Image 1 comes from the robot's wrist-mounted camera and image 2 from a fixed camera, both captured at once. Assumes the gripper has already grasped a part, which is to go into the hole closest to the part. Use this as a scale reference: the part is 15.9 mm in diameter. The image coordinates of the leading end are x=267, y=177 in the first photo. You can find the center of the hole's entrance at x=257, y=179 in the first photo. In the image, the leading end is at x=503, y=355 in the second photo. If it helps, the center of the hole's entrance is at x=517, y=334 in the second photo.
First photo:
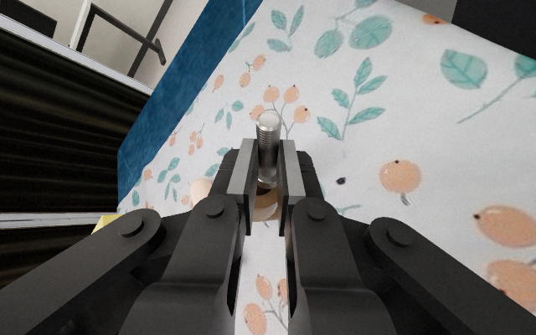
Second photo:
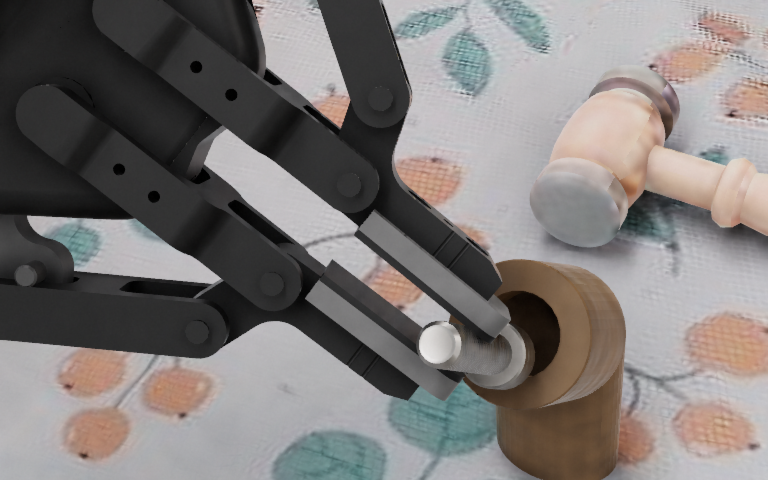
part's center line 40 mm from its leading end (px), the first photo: x=268, y=135
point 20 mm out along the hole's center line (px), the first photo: x=259, y=163
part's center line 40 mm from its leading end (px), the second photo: x=451, y=346
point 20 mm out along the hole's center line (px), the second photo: x=490, y=335
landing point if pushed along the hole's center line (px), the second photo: x=506, y=355
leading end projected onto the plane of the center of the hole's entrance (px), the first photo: x=267, y=179
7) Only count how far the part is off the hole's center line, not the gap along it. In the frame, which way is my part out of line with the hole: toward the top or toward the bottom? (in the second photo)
bottom
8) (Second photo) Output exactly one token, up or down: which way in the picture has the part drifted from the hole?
down
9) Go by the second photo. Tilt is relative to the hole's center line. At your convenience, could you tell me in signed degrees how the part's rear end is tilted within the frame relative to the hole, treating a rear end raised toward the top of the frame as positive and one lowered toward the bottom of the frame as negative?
+4°
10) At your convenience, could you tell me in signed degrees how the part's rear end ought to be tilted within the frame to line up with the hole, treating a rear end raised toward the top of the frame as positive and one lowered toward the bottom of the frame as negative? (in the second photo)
-4°
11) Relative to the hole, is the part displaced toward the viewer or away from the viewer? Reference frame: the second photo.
Away from the viewer
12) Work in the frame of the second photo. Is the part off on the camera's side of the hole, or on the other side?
the other side
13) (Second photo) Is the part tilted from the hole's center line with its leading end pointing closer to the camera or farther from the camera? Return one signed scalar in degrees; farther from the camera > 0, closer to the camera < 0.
3
